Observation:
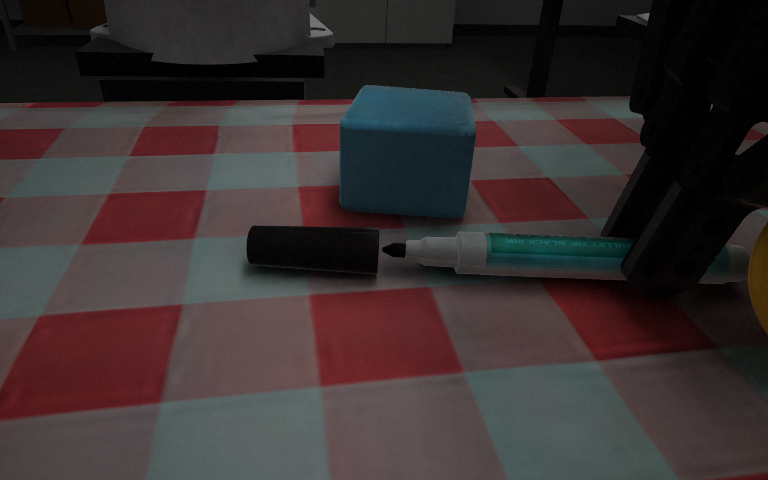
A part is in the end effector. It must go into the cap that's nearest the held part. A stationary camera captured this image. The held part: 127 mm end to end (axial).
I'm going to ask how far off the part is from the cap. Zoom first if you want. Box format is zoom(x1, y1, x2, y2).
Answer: zoom(360, 210, 460, 310)
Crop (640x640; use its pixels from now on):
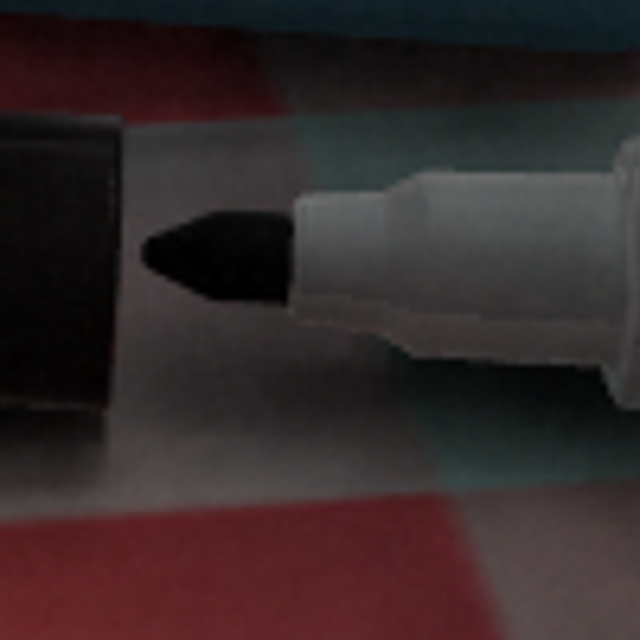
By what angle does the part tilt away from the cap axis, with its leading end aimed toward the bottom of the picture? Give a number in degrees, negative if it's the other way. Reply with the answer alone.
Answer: 1
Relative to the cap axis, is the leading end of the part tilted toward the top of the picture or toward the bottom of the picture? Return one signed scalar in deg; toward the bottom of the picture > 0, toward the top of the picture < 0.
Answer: 1
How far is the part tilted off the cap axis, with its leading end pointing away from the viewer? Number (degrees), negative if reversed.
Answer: -1
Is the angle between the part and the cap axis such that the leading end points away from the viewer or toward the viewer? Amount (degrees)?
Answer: Toward, 1°
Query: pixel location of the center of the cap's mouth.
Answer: (118, 262)
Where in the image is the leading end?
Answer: (142, 252)
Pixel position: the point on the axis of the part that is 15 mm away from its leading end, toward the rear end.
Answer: (414, 263)
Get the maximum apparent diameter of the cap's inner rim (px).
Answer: 201 px
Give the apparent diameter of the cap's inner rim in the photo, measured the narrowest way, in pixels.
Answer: 3 px
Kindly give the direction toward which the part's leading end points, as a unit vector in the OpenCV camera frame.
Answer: [-1.00, -0.04, -0.01]
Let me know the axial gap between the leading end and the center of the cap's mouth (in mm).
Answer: 1.3 mm
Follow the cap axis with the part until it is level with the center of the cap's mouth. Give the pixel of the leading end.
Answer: (119, 251)
